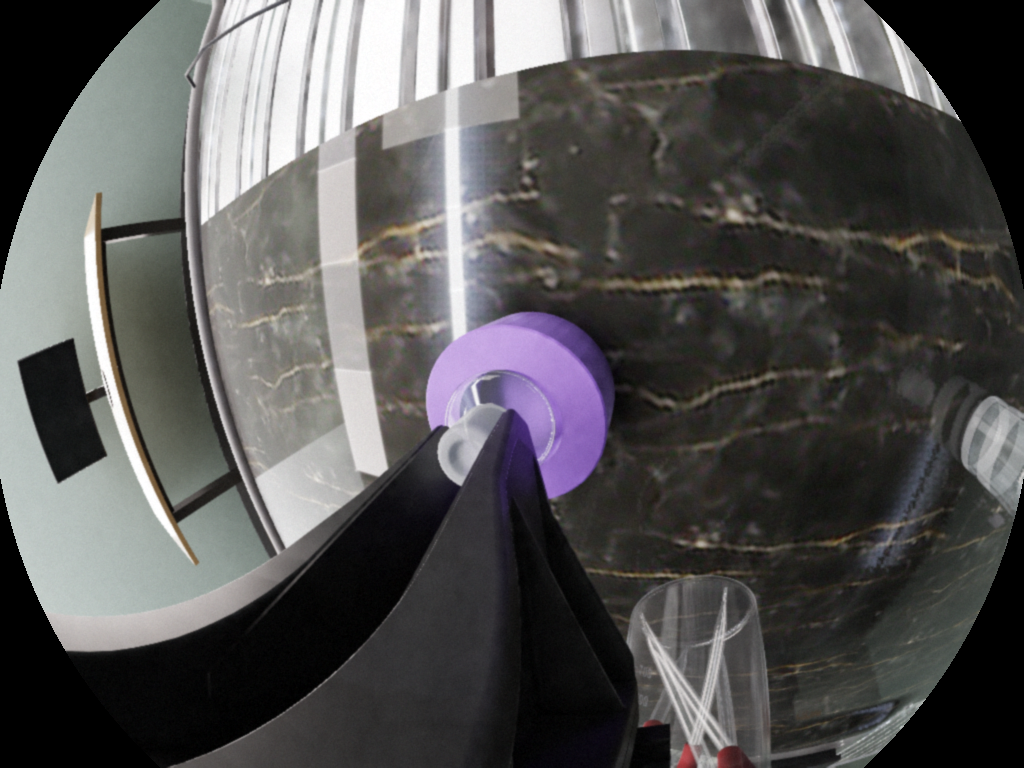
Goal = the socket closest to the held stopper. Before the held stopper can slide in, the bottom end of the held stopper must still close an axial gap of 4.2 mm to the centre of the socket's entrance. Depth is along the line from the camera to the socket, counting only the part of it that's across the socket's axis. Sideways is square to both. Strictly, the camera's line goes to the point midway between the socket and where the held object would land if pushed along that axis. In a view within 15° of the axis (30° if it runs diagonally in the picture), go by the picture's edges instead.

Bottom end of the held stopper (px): [501, 423]
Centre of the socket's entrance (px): [508, 422]
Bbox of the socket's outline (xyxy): [459, 369, 562, 469]
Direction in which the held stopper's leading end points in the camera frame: [0.26, -0.21, 0.94]
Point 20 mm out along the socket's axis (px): [486, 449]
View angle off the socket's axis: 33 degrees
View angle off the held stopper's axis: 25 degrees
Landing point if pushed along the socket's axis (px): [505, 418]
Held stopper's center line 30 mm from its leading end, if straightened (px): [461, 469]
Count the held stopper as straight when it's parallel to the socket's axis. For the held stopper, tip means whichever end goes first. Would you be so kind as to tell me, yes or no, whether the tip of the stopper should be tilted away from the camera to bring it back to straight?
No
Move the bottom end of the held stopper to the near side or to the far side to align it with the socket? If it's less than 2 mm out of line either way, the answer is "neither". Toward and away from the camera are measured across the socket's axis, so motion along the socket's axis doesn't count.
neither
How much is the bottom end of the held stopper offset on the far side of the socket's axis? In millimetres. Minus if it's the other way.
0
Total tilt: 9 degrees
